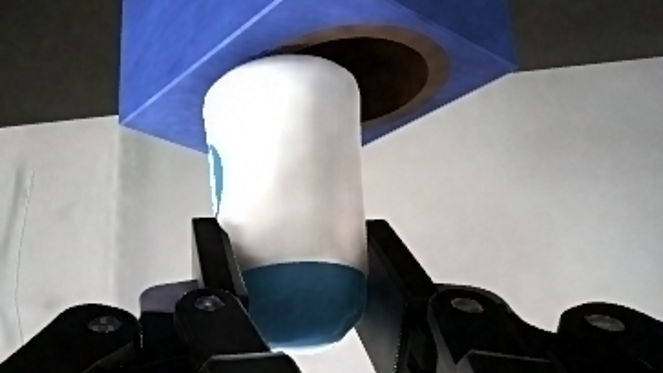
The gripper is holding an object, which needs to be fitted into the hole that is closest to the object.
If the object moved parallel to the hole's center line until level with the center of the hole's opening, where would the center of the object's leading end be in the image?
[278, 84]
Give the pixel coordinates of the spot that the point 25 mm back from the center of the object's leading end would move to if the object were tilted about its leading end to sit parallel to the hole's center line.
[284, 192]
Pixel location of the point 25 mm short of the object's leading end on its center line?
[286, 192]
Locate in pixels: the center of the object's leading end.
[279, 92]
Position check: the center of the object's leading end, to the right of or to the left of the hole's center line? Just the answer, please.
Left
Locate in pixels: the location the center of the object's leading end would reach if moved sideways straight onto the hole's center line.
[342, 93]
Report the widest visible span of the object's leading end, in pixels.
149 px
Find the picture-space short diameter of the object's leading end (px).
76 px
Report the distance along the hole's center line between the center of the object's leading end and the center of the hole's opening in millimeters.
2.0 mm
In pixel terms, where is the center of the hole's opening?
[342, 86]
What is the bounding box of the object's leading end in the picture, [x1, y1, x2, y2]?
[206, 49, 354, 128]
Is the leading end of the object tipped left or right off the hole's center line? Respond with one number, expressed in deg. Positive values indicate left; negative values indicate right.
1
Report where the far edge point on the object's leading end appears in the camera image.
[283, 127]
